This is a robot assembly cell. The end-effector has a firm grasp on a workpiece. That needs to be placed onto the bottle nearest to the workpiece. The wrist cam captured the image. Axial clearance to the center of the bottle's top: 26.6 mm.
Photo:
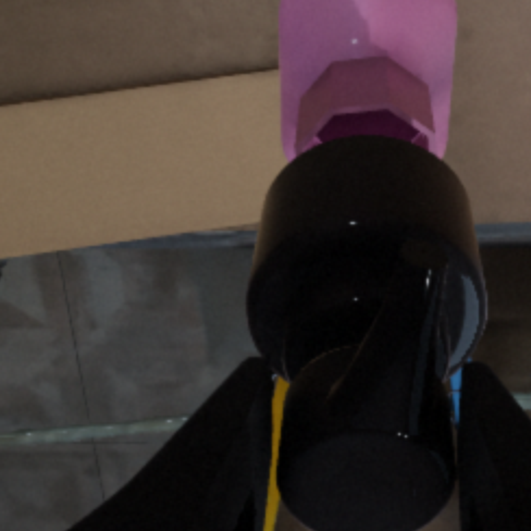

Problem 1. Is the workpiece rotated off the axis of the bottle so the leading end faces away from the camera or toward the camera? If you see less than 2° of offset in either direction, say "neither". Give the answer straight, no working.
neither

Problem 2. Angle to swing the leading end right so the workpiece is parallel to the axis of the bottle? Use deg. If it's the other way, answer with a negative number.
-1

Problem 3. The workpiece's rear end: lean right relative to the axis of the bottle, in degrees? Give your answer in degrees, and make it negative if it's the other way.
-1

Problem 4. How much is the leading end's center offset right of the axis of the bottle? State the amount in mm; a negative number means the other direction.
0

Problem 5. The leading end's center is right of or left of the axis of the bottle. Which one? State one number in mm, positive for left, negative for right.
0

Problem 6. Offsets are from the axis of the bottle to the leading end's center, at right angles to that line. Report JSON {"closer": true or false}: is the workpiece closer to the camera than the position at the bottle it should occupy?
{"closer": true}

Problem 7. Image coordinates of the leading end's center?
[367, 225]

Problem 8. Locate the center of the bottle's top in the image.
[367, 165]

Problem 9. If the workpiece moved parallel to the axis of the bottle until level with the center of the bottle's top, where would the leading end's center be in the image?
[366, 137]
